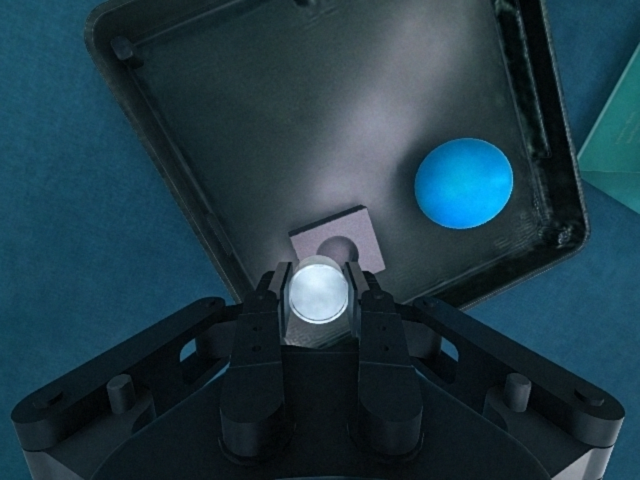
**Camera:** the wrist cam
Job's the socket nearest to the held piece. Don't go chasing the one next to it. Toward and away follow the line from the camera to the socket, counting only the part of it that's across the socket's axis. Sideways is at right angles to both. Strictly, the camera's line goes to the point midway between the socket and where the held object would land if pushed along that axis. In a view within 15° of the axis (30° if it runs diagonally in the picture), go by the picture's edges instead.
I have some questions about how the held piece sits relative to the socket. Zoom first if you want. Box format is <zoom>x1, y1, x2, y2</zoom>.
<zoom>230, 160, 410, 340</zoom>
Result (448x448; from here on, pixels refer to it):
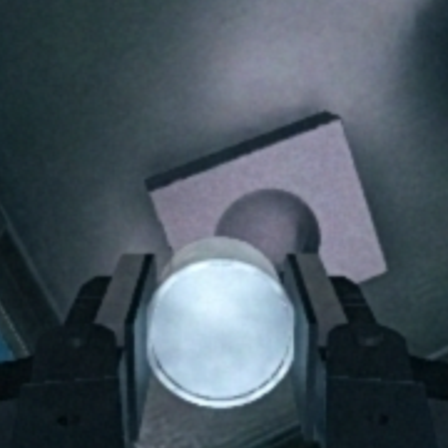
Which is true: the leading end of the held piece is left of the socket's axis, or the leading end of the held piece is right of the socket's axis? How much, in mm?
left, 18.2 mm
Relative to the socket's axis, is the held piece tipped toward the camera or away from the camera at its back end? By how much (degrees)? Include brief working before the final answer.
Leading end at (219, 296)
20 mm back along its center line: (220, 327)
If it were straight, that would be at (234, 332)
The difference has a component of 10.8 px toward the camera
At about 4.69 px/mm, that's 10.8 / 4.69 = 2.3 mm
Its back end leans asin(2.3 / 20) = 7° that way, so its leading end points away from the camera
So: toward, 7°
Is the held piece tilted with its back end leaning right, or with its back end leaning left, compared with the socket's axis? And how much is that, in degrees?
left, 6°
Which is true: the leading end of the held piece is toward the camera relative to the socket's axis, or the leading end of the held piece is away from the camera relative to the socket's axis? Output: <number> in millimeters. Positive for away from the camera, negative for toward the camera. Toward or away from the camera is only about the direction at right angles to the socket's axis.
-19.0
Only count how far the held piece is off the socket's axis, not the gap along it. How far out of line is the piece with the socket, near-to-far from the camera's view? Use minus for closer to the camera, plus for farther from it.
-19.0 mm
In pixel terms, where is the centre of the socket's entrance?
(267, 242)
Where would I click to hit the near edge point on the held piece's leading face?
(187, 244)
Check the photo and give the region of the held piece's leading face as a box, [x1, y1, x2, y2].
[157, 236, 281, 355]
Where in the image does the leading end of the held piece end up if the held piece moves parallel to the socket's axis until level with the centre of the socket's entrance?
(187, 223)
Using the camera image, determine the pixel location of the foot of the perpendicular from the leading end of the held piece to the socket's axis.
(327, 319)
